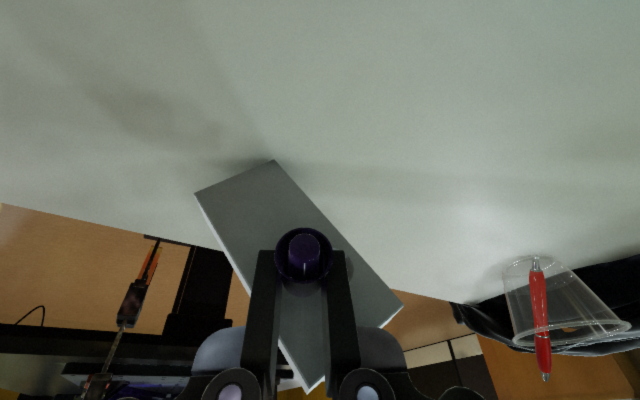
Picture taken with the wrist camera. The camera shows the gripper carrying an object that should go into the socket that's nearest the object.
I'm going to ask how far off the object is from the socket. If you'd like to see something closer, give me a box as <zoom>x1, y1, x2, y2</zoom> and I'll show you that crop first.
<zoom>140, 150, 370, 380</zoom>
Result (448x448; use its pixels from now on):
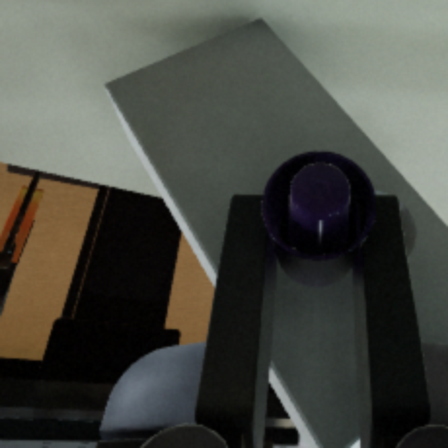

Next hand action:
Tilt the object's back end 7 degrees away from the camera, pivoting on its leading end. Move the object 11.7 mm right and 17.2 mm away from the camera. Then guide it straight in.

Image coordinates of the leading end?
[317, 245]

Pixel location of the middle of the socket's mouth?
[372, 229]

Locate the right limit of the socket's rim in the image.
[416, 236]

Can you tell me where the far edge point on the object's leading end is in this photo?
[324, 207]

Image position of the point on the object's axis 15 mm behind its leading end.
[318, 220]

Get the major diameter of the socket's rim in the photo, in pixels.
88

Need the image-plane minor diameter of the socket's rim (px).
80

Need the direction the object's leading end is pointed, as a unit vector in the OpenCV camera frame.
[-0.07, 0.53, 0.84]

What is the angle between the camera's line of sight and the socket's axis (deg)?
26

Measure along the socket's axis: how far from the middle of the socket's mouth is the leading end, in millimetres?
24.6 mm

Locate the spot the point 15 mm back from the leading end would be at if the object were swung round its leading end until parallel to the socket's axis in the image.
[318, 210]

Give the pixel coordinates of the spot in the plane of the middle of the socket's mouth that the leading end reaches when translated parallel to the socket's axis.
[315, 288]

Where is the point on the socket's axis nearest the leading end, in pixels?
[384, 180]
